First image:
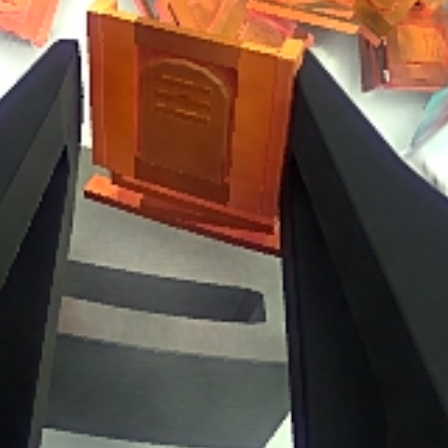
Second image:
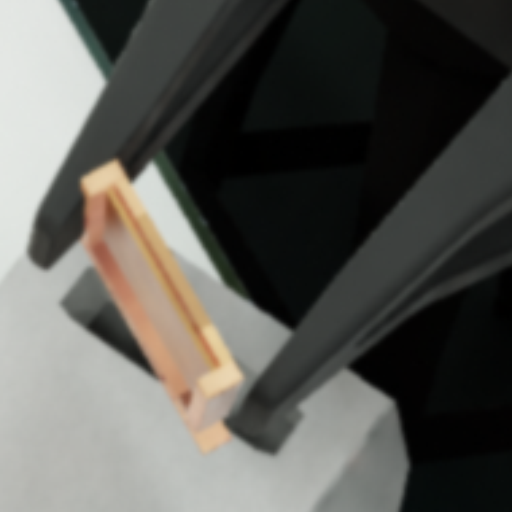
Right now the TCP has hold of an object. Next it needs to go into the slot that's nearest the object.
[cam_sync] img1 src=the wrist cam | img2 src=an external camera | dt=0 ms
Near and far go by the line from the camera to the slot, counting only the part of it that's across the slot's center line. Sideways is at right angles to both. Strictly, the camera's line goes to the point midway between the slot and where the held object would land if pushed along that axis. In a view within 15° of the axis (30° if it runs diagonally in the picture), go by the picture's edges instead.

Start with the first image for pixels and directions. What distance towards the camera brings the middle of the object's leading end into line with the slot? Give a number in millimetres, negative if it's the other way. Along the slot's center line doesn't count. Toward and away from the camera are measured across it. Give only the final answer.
2.2
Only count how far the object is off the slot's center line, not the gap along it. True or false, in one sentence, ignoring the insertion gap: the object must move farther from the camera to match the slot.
False, it must not move farther from the camera.
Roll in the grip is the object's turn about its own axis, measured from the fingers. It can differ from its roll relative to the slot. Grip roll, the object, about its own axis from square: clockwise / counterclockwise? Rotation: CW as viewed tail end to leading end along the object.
Clockwise
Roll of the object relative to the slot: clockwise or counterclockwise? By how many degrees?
23.2° clockwise
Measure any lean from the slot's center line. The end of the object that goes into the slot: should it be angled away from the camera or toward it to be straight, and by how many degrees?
Toward the camera, 3.6°
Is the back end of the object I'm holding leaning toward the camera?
Yes.
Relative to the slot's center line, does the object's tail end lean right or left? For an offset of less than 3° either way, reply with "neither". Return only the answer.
Left
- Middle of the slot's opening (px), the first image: (159, 294)
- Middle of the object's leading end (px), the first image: (184, 220)
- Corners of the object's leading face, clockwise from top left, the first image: (95, 182), (290, 240), (282, 259), (83, 197)
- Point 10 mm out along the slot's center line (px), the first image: (174, 257)
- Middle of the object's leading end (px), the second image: (151, 333)
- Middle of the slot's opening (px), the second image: (180, 357)
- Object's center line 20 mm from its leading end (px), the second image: (157, 303)
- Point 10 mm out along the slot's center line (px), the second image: (169, 334)
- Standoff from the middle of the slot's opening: 16.4 mm
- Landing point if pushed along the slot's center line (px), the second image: (170, 371)
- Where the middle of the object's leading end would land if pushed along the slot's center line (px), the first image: (159, 284)
